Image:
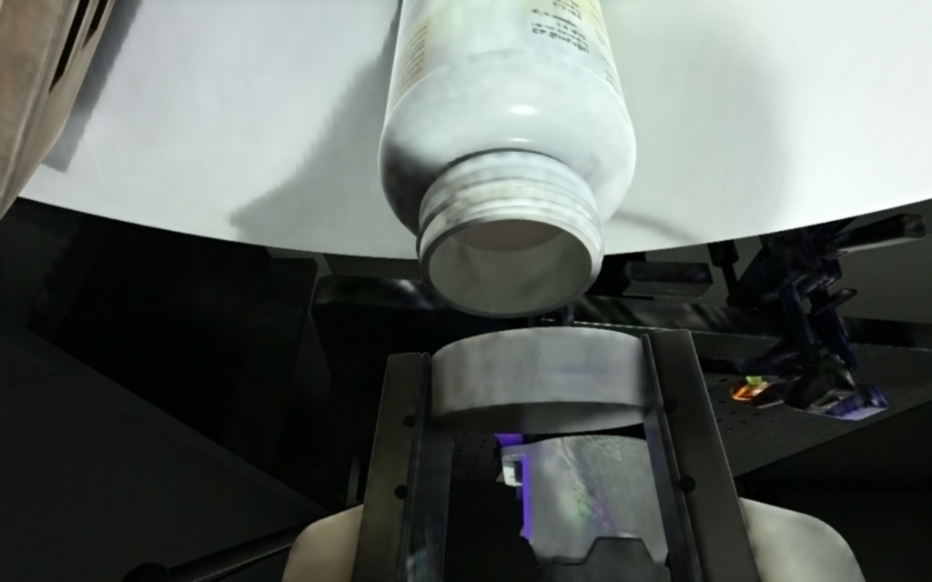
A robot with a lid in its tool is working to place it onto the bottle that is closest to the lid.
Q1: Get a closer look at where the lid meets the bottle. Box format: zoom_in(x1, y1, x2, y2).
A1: zoom_in(300, 130, 650, 480)
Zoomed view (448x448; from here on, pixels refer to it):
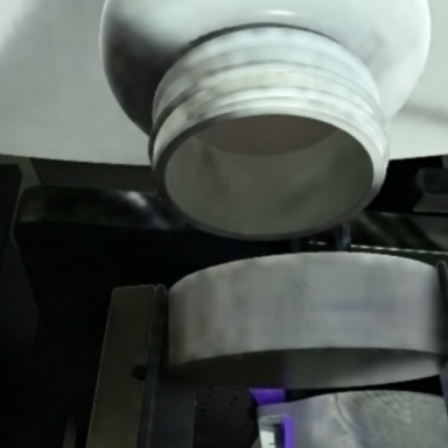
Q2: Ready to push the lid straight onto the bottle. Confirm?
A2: Not yet. Tilt the lid's rear end 11 degrees toward the viewer, pivoting on its leading end. Shift the lid 4.5 mm to the left and 6.4 mm toward the viewer. Then push it straight on.
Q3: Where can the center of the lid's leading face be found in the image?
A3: x=304, y=294
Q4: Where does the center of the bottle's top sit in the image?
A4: x=267, y=183
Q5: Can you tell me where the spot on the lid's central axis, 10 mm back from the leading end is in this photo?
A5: x=309, y=364
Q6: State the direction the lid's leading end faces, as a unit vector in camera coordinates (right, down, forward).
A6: [-0.01, -0.92, 0.38]
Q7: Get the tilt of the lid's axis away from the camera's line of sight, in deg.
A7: 76
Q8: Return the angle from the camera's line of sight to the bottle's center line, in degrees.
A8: 55
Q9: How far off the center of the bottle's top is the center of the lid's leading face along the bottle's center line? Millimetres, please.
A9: 15.7 mm
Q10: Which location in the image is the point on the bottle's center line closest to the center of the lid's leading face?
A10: x=271, y=275
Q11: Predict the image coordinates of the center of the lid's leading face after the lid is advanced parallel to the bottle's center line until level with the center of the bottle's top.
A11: x=297, y=205
